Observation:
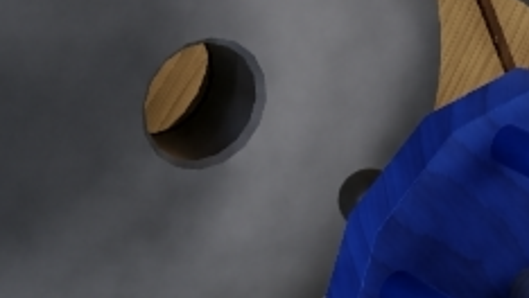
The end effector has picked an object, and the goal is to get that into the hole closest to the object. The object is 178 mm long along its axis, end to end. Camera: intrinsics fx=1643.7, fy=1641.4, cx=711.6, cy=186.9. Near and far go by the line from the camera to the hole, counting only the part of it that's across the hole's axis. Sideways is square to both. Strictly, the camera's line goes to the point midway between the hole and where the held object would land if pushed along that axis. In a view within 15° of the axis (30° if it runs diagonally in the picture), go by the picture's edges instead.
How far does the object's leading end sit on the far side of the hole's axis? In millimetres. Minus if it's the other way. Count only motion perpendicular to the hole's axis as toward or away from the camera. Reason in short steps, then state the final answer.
Leading end at [350, 188], hole at [205, 103]
Gap along the axis ≈ 30.7 mm
Pushed straight in, it lands at [219, 113]
Its miss has a component of 17.0 px farther from the camera
Scale that way ≈ 6.18 px/mm
Offset = 17.0 / 6.18 = 2.8 mm
Answer: 2.8
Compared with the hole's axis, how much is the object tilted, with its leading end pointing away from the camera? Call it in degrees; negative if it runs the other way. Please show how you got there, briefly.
If it were straight, the object would be seen about 41° from end-on
It's seen about 44° from end-on
Its tail end leans 44 - 41 = 3° farther from the camera, so its leading end points closer to the camera
Answer: -3
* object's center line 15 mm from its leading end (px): [428, 232]
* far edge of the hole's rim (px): [251, 130]
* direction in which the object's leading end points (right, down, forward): [-0.74, -0.35, 0.57]
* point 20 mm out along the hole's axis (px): [288, 151]
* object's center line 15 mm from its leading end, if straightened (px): [424, 230]
